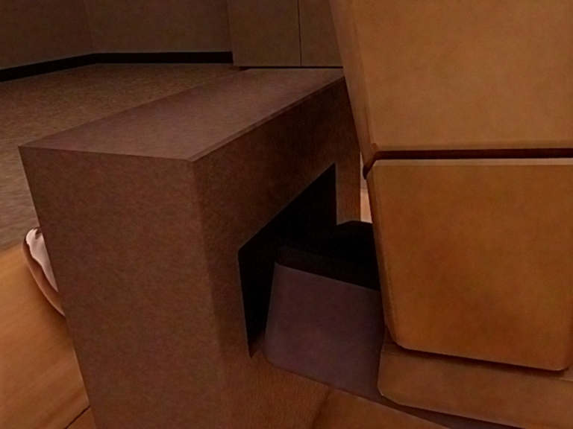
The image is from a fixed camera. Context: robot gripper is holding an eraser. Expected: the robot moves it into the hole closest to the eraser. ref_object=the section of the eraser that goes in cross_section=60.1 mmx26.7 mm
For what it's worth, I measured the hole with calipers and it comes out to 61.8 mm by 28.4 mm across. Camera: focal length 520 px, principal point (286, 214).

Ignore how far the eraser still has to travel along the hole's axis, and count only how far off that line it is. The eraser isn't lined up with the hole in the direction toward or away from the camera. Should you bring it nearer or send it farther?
Nearer

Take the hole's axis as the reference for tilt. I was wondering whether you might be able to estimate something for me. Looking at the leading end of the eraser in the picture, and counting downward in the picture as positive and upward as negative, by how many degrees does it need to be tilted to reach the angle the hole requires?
+4°

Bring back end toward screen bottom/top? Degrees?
Toward screen top, 4°

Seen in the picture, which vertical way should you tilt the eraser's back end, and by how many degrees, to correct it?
Up, 4°

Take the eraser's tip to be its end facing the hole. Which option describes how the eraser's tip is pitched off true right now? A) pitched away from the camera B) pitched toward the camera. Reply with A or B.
B

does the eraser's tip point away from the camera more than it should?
no

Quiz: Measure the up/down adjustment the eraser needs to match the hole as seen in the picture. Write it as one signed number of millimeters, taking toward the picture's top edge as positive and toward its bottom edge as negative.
+7.6 mm

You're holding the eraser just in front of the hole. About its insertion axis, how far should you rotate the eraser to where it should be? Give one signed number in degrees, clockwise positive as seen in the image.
-18°

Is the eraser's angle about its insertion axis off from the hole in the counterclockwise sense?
No.

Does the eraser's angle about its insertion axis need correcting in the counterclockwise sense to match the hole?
Yes.
